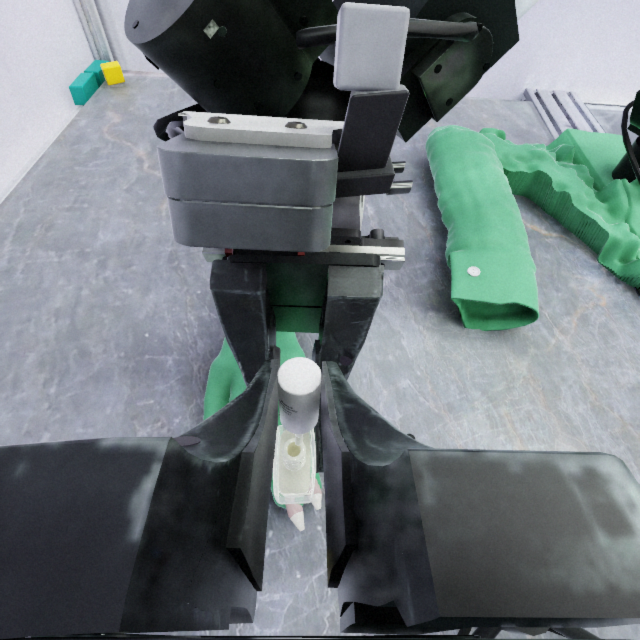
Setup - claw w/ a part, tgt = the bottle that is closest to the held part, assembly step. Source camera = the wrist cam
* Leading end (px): (299, 443)
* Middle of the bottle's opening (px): (293, 449)
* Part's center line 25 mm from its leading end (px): (299, 418)
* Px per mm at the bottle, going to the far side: 2.1
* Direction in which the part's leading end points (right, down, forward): [-0.04, 0.65, 0.76]
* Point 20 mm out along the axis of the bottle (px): (293, 434)
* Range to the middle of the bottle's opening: 19.4 cm
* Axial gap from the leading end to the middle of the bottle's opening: 8 mm
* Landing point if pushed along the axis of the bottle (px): (298, 448)
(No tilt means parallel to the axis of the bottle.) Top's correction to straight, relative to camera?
4° toward the camera.
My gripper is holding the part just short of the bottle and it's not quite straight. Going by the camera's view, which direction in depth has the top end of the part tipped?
Away from the camera
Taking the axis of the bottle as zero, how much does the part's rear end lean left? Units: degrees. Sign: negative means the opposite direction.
0
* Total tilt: 4 deg
